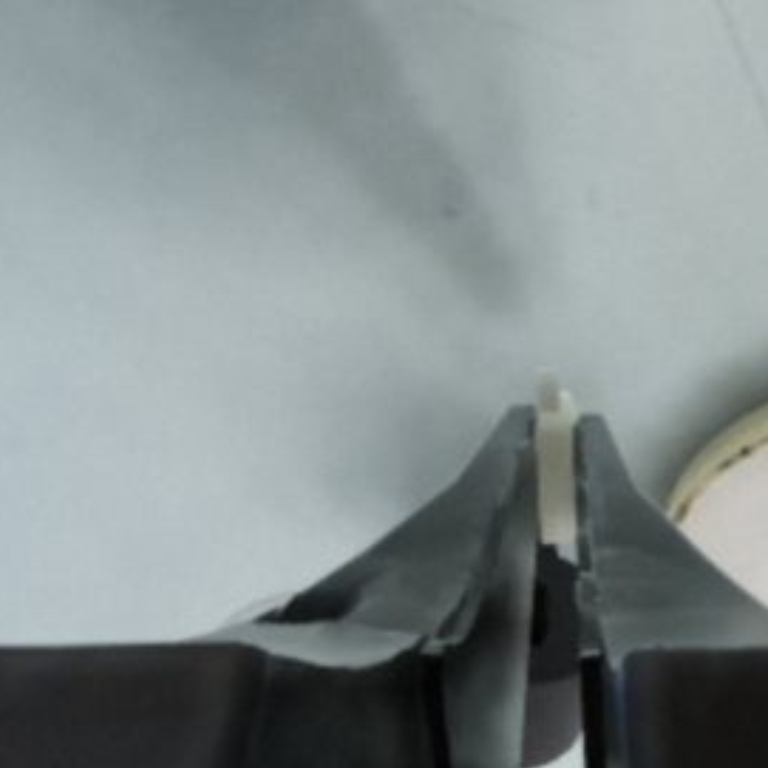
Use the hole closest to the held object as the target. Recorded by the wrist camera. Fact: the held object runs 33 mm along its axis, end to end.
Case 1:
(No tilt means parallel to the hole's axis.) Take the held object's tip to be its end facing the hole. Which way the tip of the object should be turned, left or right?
It should be turned to the left.
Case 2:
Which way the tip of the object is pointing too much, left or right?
It points too much to the right.
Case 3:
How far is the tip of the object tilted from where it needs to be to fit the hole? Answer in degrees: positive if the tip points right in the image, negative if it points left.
+9°
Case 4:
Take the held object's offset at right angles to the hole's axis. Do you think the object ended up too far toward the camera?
No
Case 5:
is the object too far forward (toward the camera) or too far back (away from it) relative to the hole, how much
too far back, 2.2 mm
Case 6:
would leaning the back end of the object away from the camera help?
no
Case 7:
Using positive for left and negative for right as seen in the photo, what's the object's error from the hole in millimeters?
-2.6 mm
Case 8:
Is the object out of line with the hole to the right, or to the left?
right
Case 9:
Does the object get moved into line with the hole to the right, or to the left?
left
